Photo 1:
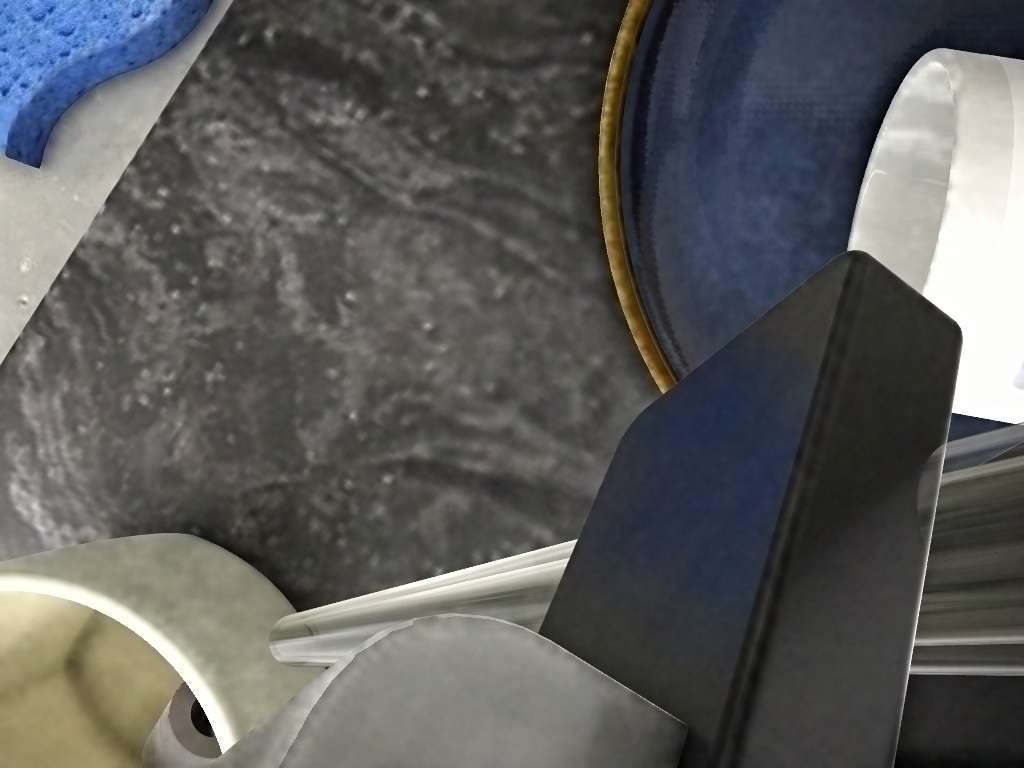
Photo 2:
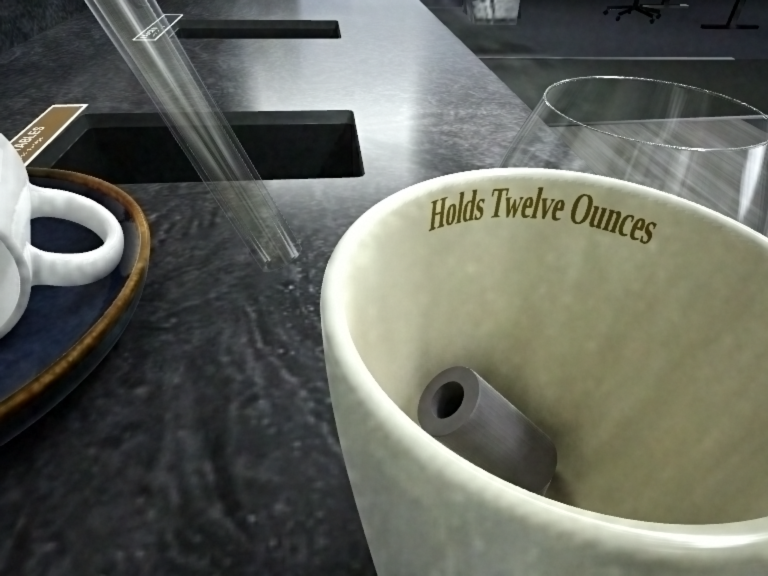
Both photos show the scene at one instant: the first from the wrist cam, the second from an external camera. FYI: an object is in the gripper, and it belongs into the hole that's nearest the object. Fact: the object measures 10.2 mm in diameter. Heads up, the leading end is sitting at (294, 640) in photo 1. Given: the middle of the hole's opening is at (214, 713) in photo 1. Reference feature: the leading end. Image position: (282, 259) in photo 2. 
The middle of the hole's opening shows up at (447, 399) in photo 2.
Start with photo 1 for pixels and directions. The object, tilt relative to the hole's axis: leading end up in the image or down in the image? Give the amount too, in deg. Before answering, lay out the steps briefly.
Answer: Leading end at (294, 640)
50 mm back along its center line: (343, 634)
If it were straight, that would be at (372, 540)
The difference has a component of 91.1 px down in the image
At about 5.77 px/mm, that's 91.1 / 5.77 = 15.8 mm
Its rear end leans asin(15.8 / 50) = 18° that way, so its leading end points up in the image
Answer: up, 18°
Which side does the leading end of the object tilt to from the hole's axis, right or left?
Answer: right
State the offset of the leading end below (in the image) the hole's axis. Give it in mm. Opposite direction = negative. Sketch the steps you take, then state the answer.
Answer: Leading end at (294, 640), hole at (214, 713)
Gap along the axis ≈ 59.6 mm
Pushed straight in, it lands at (230, 722)
Its miss has a component of 7.1 px down in the image
Scale that way ≈ 4.2 px/mm
Offset = 7.1 / 4.2 = 1.7 mm
Answer: 1.7
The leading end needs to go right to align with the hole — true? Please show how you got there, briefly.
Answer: Leading end at (294, 640), hole at (214, 713)
Gap along the axis ≈ 59.6 mm
Pushed straight in, it lands at (230, 722)
Its miss has a component of 16.7 px right
Scale that way ≈ 4.21 px/mm
Offset = 16.7 / 4.21 = 4.0 mm
Answer: no
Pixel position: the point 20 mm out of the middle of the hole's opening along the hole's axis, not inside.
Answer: (232, 688)
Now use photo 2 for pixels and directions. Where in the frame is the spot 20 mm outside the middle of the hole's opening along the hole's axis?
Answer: (399, 362)
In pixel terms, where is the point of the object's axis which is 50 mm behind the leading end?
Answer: (137, 27)
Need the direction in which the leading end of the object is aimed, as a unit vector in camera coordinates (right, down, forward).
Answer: [0.41, 0.78, 0.47]
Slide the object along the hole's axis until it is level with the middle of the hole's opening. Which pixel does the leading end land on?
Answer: (443, 388)
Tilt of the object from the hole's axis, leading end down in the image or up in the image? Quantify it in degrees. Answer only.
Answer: down, 18°
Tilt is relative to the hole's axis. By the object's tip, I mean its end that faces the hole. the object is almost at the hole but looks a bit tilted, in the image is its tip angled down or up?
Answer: its tip is angled down.
